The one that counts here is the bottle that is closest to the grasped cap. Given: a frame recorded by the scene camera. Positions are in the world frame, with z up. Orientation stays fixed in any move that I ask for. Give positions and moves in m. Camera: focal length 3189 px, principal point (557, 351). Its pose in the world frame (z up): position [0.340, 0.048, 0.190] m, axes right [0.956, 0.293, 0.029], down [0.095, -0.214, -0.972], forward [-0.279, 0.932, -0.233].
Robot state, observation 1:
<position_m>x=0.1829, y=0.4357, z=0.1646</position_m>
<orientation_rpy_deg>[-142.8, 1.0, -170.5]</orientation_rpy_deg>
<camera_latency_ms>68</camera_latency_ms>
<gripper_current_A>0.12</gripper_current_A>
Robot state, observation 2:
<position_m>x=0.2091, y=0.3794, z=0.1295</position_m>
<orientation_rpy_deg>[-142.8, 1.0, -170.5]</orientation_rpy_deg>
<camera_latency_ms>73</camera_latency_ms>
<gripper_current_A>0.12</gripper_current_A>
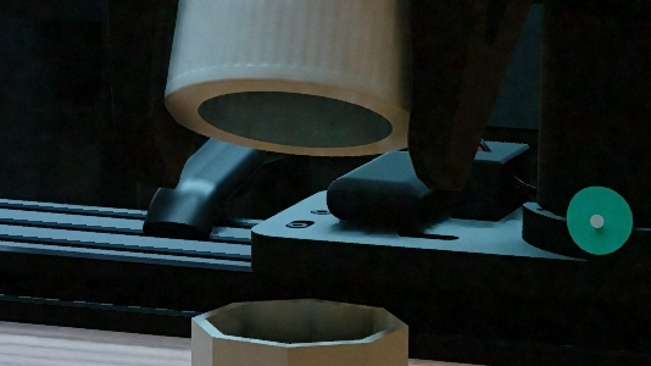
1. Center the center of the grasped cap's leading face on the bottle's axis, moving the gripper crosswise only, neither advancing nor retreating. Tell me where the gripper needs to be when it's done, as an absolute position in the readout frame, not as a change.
x=0.2116, y=0.3750, z=0.1295
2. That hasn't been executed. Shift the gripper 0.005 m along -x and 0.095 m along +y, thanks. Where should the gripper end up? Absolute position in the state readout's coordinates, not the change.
x=0.2041, y=0.4744, z=0.1295
